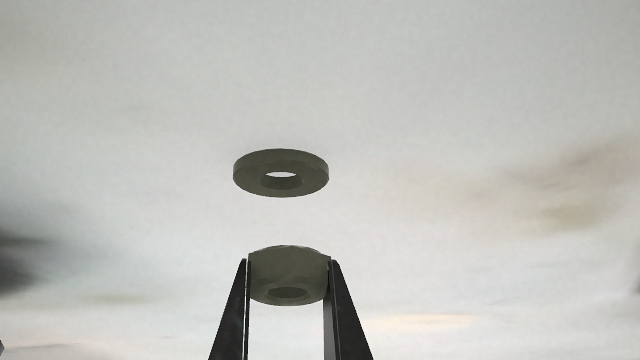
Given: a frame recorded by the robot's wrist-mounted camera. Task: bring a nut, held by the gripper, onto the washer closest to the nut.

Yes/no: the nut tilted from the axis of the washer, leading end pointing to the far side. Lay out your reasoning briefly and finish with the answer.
If it were straight, the nut would be seen about 74° from end-on
It's seen about 69° from end-on
Its rear end leans 74 - 69 = 5° to the near side, so its leading end points to the far side
Final answer: yes
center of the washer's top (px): (280, 181)
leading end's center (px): (287, 258)
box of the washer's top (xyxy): [232, 161, 329, 198]
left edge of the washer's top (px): (232, 180)
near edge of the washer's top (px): (280, 161)
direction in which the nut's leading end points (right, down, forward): [-0.01, -0.88, 0.47]
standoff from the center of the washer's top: 14.3 mm
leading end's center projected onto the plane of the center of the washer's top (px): (288, 183)
